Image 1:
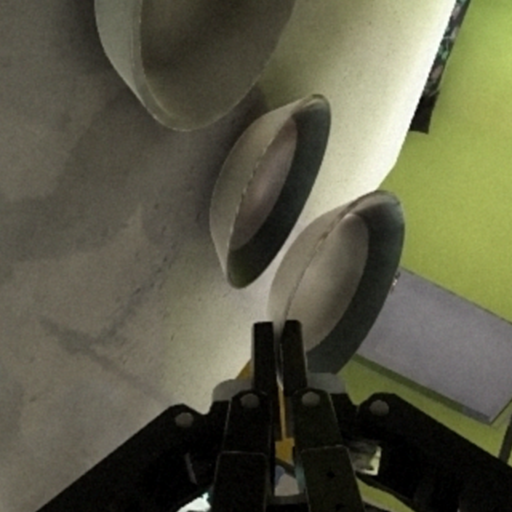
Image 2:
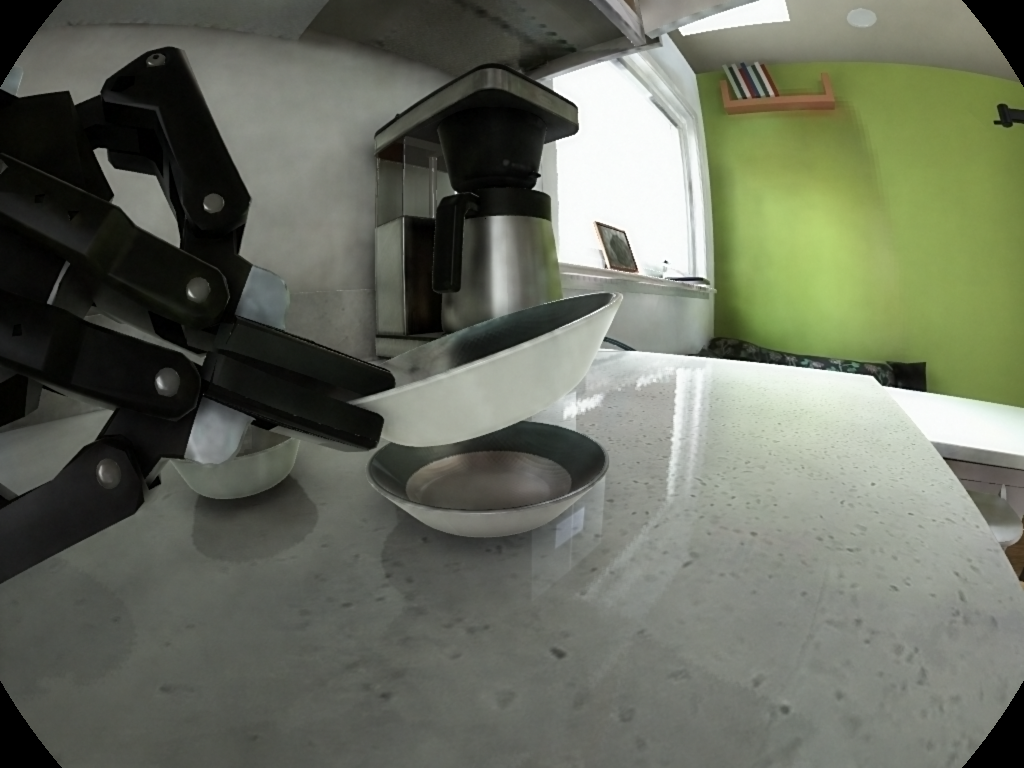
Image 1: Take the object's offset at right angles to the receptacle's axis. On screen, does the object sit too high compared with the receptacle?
No
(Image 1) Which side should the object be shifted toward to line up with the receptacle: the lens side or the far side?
the far side
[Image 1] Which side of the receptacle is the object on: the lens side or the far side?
the lens side
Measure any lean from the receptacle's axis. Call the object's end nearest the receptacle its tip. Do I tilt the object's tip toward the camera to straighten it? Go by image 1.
Yes.
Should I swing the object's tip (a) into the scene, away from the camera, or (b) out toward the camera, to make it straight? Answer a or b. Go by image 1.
b
